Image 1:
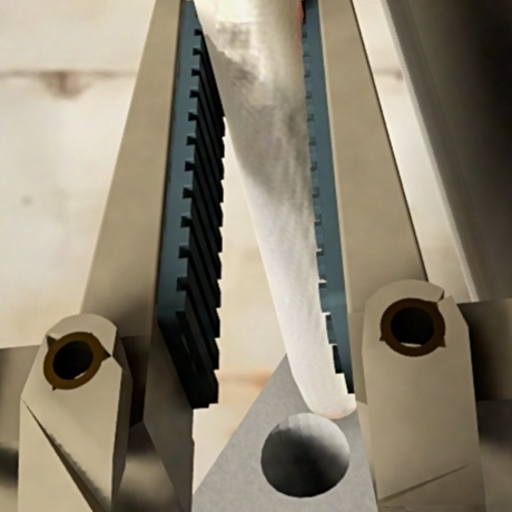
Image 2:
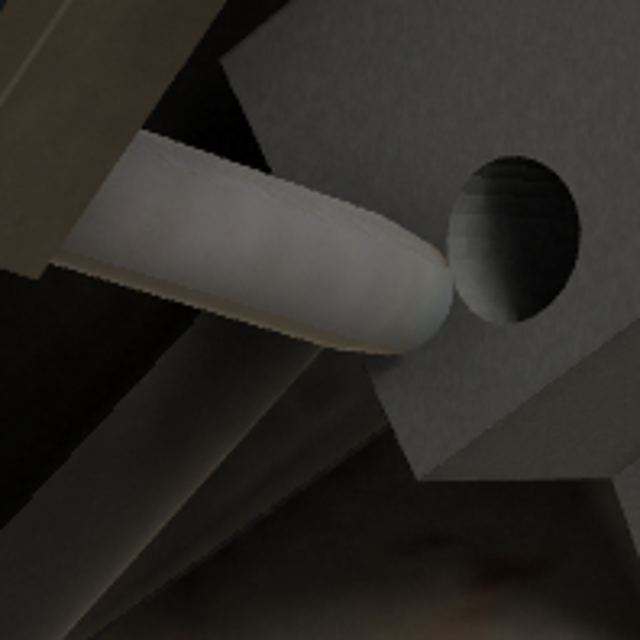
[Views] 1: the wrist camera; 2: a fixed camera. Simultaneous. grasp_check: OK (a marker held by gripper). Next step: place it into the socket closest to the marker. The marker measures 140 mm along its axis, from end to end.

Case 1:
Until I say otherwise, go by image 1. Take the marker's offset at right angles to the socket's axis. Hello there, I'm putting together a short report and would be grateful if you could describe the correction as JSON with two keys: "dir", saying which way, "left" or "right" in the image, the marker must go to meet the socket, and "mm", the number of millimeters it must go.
{"dir": "left", "mm": 8.0}
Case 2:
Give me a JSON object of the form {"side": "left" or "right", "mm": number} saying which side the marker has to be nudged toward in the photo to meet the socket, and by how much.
{"side": "left", "mm": 8.0}
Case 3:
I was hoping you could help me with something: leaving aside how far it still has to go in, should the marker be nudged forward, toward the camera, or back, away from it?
forward
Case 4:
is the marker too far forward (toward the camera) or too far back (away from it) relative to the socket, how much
too far back, 10.2 mm
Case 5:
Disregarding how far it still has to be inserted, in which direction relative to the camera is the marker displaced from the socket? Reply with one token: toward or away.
away
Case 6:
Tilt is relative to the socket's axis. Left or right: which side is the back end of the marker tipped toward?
Left
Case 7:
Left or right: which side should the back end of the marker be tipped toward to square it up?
Right
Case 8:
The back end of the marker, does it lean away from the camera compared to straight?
No
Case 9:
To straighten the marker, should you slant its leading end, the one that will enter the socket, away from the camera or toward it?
toward
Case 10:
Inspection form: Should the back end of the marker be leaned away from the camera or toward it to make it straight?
The back end should be leaned 9.5° away from the camera.
